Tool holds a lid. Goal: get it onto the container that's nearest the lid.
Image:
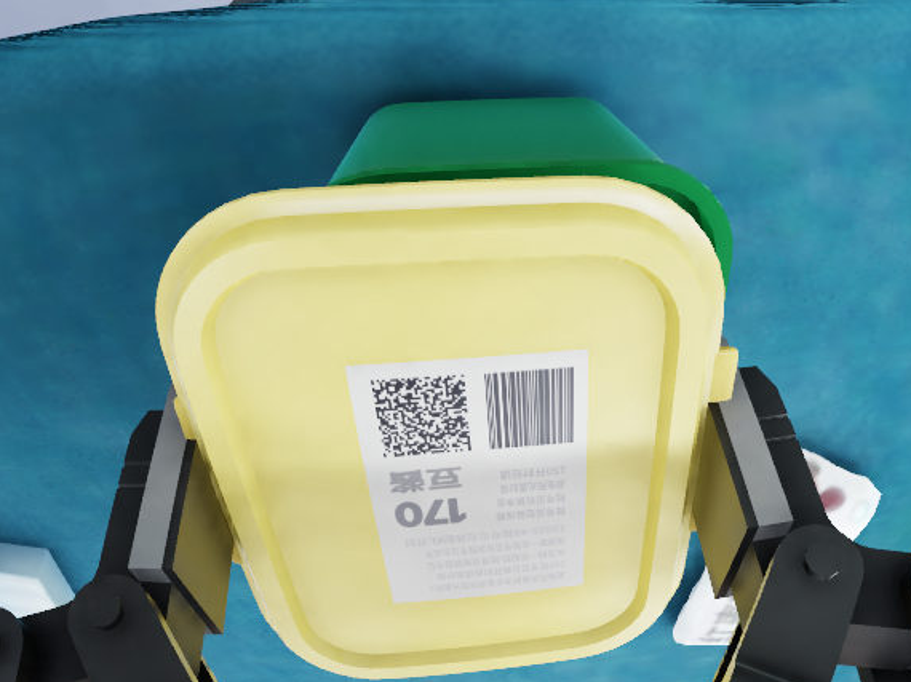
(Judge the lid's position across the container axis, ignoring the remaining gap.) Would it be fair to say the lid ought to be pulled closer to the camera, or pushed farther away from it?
pushed

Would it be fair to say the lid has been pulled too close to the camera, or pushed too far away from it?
pulled

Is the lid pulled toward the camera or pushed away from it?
pulled

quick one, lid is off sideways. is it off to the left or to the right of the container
to the left

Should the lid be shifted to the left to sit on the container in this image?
No

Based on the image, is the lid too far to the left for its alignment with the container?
Yes

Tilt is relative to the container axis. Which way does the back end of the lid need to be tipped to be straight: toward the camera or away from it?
The back end needs to be tipped away from the camera.

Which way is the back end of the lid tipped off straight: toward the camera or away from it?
The back end is tipped toward the camera.

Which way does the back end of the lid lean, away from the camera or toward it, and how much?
Toward the camera, 7 degrees.
